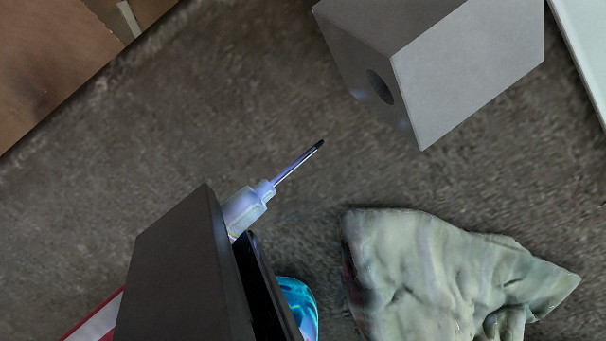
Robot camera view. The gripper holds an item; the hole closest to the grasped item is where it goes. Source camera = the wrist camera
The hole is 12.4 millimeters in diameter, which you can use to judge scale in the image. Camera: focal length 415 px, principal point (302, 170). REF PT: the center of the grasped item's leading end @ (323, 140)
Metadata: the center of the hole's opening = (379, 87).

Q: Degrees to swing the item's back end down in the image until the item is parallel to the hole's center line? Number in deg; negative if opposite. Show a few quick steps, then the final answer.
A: Leading end at (323, 140)
50 mm back along its center line: (182, 260)
If it were straight, that would be at (177, 248)
The difference has a component of 12.5 px down in the image
At about 3.7 px/mm, that's 12.5 / 3.7 = 3.4 mm
Its back end leans asin(3.4 / 50) = 4° that way, so its leading end points up in the image
=> -4

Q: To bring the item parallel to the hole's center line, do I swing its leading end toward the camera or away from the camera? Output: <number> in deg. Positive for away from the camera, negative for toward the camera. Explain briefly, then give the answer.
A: Leading end at (323, 140)
50 mm back along its center line: (182, 260)
If it were straight, that would be at (177, 248)
The difference has a component of 3.8 px toward the camera
At about 1.23 px/mm, that's 3.8 / 1.23 = 3.1 mm
Its back end leans asin(3.1 / 50) = 4° that way, so its leading end points away from the camera
=> -4

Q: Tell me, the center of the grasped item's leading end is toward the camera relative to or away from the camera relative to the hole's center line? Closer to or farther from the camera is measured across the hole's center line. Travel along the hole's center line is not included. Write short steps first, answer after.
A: Leading end at (323, 140), hole at (379, 87)
Gap along the axis ≈ 21.9 mm
Pushed straight in, it lands at (387, 93)
Its miss has a component of 2.2 px toward the camera
Scale that way ≈ 1.06 px/mm
Offset = 2.2 / 1.06 = 2.1 mm
=> toward

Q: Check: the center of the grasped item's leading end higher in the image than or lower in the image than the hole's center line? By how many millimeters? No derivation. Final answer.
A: lower, 2.6 mm

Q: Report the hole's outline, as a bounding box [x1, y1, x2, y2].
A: [366, 68, 393, 105]

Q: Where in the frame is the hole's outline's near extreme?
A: (385, 83)

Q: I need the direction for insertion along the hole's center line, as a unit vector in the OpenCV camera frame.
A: [0.80, -0.59, 0.03]

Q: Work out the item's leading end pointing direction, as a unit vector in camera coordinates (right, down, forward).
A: [0.76, -0.65, 0.09]
